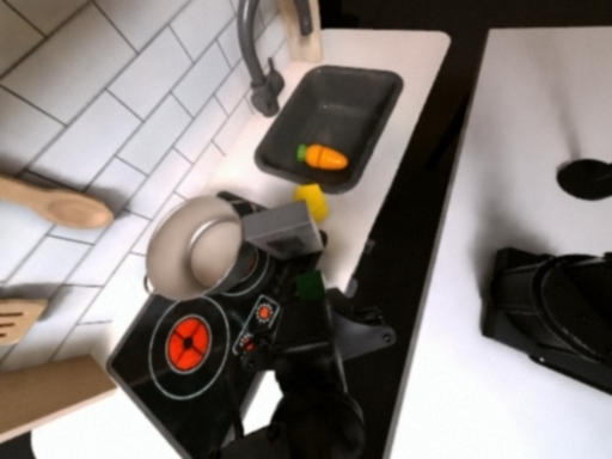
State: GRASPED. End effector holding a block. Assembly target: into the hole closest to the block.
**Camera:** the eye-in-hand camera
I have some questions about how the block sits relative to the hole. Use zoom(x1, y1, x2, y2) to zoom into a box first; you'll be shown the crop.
zoom(240, 200, 360, 320)
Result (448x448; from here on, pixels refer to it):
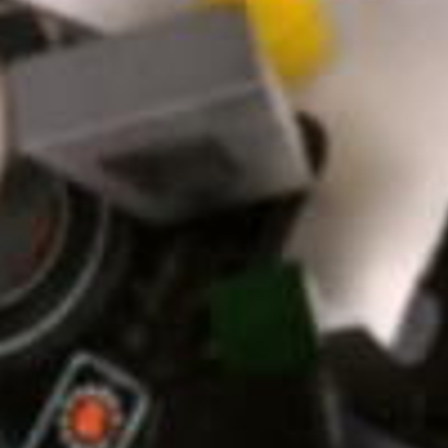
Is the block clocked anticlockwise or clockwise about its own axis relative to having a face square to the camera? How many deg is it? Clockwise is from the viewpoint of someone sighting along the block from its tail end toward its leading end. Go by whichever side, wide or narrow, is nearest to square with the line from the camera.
anticlockwise, 8°
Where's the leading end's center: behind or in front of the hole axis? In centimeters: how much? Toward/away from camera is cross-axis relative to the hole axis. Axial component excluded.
Can't tell exactly from this view: somewhere between 1.60 cm behind and 3.30 cm behind. A closer look or another angle would help.
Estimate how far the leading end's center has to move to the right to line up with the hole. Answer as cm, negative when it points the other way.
-1.74
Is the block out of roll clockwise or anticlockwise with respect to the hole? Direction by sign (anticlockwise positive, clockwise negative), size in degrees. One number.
-1
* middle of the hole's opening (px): (177, 168)
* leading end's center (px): (265, 284)
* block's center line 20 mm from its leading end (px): (280, 356)
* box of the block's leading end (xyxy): [204, 258, 316, 306]
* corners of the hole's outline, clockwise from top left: (94, 161), (210, 130), (246, 174), (151, 198)
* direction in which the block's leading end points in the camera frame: [-0.20, -0.87, 0.45]
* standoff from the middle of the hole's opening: 3.13 cm
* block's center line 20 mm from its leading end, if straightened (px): (280, 357)
